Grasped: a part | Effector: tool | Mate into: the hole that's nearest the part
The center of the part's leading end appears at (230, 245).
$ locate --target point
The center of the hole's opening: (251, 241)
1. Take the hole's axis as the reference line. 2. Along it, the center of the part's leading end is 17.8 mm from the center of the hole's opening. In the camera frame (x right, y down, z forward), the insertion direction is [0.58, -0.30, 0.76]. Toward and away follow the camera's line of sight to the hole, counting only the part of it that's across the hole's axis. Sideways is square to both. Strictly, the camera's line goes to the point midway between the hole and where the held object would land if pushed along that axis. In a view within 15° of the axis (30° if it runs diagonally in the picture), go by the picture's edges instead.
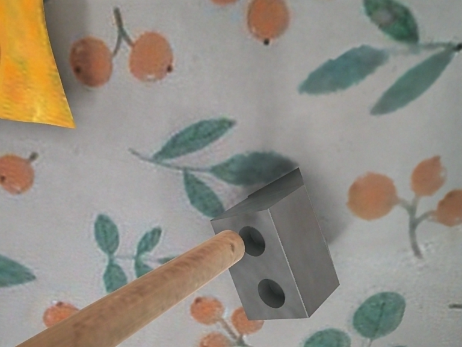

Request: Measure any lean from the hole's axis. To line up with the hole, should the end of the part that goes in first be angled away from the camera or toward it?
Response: toward
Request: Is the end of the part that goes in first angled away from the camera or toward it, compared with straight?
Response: away
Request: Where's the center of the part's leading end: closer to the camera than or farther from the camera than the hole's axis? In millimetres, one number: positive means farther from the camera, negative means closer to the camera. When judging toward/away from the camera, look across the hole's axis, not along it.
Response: -4.5
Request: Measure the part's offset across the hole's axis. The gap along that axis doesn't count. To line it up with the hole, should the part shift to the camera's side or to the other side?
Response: the other side
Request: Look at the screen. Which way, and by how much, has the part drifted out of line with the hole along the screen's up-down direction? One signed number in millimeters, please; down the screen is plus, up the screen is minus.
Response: -4.0 mm
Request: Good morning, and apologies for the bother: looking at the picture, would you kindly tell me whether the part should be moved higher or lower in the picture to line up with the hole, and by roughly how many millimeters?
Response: Lower, by 4.0 mm
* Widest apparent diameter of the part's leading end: 33 px
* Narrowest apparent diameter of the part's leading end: 28 px
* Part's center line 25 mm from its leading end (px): (203, 263)
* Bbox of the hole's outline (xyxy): [238, 226, 265, 256]
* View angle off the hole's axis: 43°
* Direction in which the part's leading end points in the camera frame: [0.44, -0.17, 0.88]
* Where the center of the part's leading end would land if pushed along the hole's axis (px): (252, 230)
